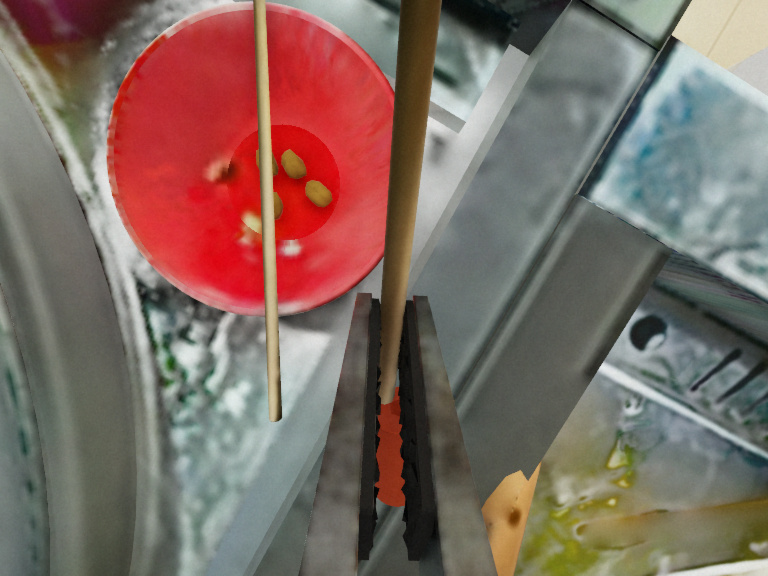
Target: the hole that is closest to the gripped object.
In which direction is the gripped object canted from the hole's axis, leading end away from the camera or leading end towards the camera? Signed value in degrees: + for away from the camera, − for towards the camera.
10.7

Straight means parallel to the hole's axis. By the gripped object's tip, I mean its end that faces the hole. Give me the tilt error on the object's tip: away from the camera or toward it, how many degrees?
Away from the camera, 10.7°

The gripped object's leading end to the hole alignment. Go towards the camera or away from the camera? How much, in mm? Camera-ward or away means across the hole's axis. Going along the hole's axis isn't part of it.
7 mm away

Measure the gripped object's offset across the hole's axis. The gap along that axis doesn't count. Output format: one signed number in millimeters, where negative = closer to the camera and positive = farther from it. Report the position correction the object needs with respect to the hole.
7
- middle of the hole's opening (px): (398, 407)
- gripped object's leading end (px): (384, 397)
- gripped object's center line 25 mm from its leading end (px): (388, 347)
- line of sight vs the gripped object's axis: 34.0°
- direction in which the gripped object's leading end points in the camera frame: [-0.05, 0.79, 0.61]
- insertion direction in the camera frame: [0.00, 0.89, 0.45]
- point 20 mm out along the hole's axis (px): (400, 365)
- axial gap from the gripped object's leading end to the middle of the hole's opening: 11 mm
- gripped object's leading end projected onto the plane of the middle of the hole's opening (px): (384, 421)
